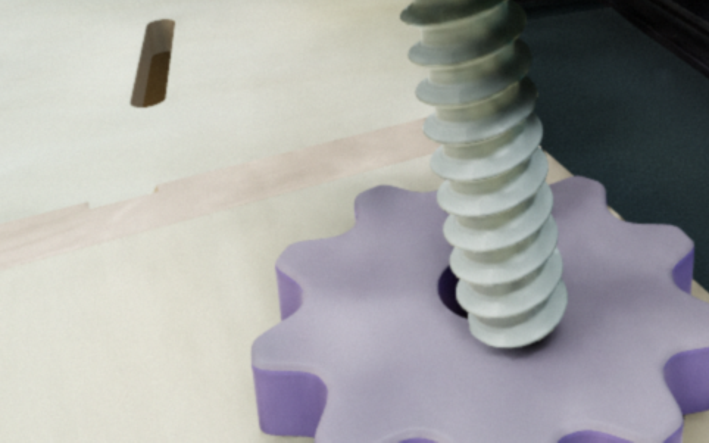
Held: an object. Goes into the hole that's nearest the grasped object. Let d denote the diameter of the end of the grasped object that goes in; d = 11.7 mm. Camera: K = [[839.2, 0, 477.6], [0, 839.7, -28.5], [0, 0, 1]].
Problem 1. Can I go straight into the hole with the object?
Not yet. Swing the object's rear end 7.8° to the right, pivoting on its lower end. Move the object 3 mm to the left and 7 mm further from the camera. Then push it straight in.
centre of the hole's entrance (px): (490, 284)
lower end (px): (518, 316)
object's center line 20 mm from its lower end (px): (490, 154)
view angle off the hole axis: 51.5°
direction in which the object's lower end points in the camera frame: [0.16, 0.93, 0.32]
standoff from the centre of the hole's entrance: 1 mm
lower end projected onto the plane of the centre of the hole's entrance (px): (518, 325)
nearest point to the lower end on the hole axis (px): (489, 274)
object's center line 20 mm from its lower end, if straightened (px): (517, 150)
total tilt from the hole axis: 7.9°
